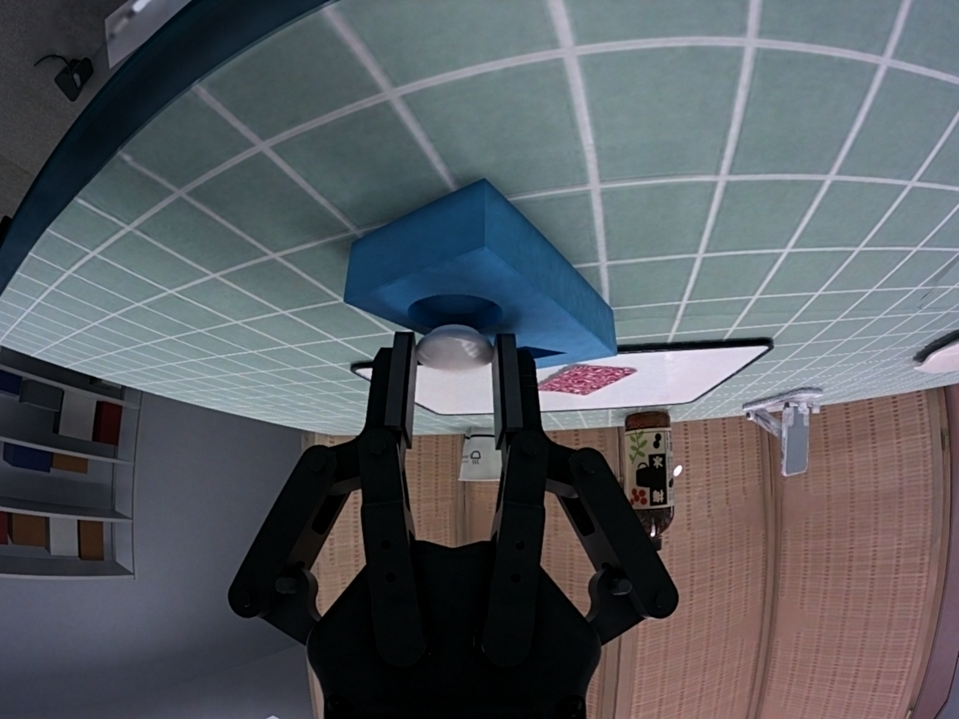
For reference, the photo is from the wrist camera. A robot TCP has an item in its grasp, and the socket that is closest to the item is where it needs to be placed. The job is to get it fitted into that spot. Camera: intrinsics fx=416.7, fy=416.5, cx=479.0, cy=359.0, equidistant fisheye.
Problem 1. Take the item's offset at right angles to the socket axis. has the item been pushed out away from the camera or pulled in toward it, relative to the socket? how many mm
pushed out away from the camera, 16.6 mm
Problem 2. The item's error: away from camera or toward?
Away from the camera.
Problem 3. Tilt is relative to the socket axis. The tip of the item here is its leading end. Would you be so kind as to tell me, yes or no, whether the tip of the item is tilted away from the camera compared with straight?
Yes
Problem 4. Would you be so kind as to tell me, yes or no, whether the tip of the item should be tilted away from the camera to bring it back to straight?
No
